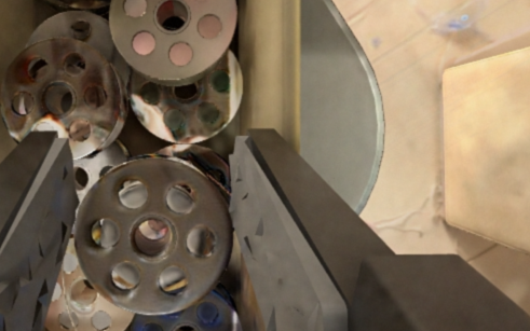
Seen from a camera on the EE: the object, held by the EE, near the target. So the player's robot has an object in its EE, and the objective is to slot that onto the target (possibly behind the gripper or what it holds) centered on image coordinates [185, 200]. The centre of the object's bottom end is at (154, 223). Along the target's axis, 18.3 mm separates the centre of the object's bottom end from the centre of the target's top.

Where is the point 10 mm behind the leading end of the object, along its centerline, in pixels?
(153, 236)
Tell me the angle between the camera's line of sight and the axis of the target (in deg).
8°
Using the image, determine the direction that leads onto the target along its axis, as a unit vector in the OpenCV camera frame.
[0.08, -0.02, 1.00]
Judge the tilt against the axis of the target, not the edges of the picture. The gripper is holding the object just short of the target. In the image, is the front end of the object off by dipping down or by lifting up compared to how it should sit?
up
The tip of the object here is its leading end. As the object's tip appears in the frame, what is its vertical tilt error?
Tip tilted up
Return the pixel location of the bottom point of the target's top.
(185, 257)
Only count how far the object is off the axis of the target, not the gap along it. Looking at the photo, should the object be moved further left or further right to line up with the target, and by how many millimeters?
Further right, 5.8 mm
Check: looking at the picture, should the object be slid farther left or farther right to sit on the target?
Farther right
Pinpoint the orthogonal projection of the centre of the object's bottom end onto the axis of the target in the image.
(185, 213)
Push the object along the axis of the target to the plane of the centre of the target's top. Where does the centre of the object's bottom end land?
(160, 208)
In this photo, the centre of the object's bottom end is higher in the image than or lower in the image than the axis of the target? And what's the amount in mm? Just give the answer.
Lower, 1.9 mm
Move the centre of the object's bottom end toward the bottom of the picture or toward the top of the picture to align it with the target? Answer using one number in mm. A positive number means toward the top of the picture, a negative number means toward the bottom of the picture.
1.9
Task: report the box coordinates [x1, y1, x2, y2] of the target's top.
[129, 143, 243, 257]
